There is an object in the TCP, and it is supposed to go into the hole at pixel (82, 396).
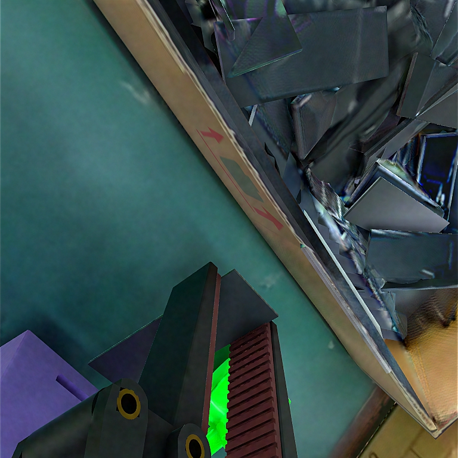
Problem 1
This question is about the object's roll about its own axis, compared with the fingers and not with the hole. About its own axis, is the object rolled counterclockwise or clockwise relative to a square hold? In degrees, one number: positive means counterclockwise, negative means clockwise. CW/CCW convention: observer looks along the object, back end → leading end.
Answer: -1
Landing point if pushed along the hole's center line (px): (104, 383)
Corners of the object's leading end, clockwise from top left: (89, 359), (134, 393), (132, 397), (87, 364)
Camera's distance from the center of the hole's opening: 19.8 cm
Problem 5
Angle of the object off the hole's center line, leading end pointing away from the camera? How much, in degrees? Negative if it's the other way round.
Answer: 14
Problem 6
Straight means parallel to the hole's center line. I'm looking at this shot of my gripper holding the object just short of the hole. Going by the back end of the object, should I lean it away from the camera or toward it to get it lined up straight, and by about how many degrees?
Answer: Away from the camera, 14°
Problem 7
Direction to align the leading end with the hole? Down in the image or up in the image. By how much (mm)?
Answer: Down, 0.3 mm
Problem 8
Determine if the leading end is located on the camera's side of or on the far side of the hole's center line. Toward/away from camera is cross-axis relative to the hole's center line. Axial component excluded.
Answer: Far side
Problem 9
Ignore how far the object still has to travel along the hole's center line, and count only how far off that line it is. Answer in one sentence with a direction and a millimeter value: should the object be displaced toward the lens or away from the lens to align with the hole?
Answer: It should be displaced 19.6 mm toward the lens.
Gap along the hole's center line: 4.5 mm
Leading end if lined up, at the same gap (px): (90, 392)
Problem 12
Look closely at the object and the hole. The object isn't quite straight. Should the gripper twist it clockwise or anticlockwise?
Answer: anticlockwise
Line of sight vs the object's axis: 45°
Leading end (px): (111, 379)
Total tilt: 14°
